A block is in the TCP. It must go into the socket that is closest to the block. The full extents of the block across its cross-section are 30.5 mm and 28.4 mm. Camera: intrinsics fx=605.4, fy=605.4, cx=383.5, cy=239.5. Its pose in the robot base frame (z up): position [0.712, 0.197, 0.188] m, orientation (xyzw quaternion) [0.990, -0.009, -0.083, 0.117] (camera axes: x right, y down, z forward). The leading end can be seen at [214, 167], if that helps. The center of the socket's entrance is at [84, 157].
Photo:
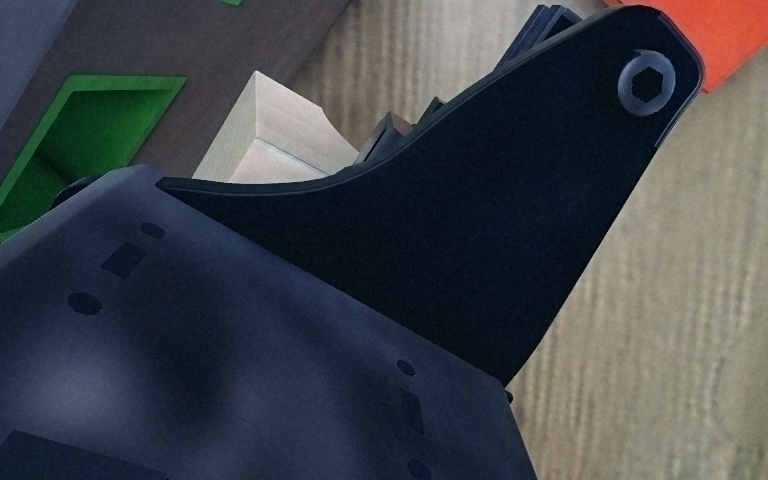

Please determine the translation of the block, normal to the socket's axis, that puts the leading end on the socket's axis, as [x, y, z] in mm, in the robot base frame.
[-10.3, -11.2, -0.1]
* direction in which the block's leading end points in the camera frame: [-0.80, -0.39, -0.46]
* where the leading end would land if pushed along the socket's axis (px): [127, 92]
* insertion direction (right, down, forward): [-0.75, -0.66, -0.03]

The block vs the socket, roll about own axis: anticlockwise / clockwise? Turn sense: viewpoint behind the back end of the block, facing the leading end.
anticlockwise

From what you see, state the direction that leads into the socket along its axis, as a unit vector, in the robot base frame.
[-0.74, 0.68, 0.00]

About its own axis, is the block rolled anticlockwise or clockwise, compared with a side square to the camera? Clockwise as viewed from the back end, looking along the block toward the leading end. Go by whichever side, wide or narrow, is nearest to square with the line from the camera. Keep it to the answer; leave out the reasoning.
anticlockwise
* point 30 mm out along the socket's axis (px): [209, 265]

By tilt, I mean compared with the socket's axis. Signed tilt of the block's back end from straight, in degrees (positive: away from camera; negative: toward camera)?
+24°

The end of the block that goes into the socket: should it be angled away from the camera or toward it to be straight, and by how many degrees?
Away from the camera, 24°
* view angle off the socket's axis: 68°

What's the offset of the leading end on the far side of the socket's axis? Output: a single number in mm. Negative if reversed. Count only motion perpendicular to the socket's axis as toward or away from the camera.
-6.6

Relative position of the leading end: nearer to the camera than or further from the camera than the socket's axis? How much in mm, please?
6.6 mm nearer
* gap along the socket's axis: 20.1 mm
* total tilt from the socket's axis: 29°
